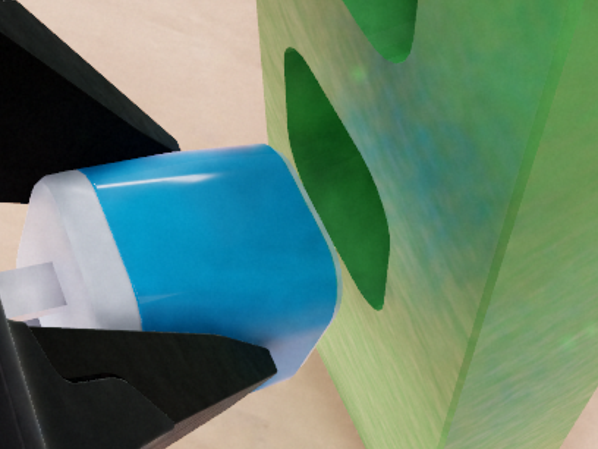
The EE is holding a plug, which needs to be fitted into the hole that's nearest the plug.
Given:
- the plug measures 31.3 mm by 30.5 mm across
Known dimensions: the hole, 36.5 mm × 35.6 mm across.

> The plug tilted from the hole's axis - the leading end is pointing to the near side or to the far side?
Far side
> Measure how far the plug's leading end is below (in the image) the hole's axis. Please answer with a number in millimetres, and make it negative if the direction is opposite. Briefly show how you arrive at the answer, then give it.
Leading end at (285, 259), hole at (333, 181)
Gap along the axis ≈ 10.7 mm
Pushed straight in, it lands at (349, 232)
Its miss has a component of 53.0 px toward the bottom of the picture
Scale that way ≈ 6.6 px/mm
Offset = 53.0 / 6.6 = 8.0 mm
Final answer: 8.0
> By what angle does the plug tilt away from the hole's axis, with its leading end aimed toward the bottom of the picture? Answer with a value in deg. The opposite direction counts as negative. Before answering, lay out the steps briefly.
Leading end at (285, 259)
30 mm back along its center line: (85, 304)
If it were straight, that would be at (86, 342)
The difference has a component of 35.6 px toward the top of the picture
At about 7.44 px/mm, that's 35.6 / 7.44 = 4.8 mm
Its tail end leans asin(4.8 / 30) = 9° that way, so its leading end points toward the bottom of the picture
Final answer: 9
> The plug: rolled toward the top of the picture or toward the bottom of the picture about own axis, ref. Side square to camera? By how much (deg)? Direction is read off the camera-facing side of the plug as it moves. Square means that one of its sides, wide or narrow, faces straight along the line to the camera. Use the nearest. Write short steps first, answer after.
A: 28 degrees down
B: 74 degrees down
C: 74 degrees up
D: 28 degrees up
Across its leading end, its midline runs from (248, 184) to (325, 341)
Square to the camera, that would run from (265, 166) to (305, 353)
So it's rolled about 28° toward the top of the picture
Final answer: D
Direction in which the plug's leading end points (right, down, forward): [0.80, -0.11, 0.59]
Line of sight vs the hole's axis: 76 degrees
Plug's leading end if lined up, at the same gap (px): (267, 207)
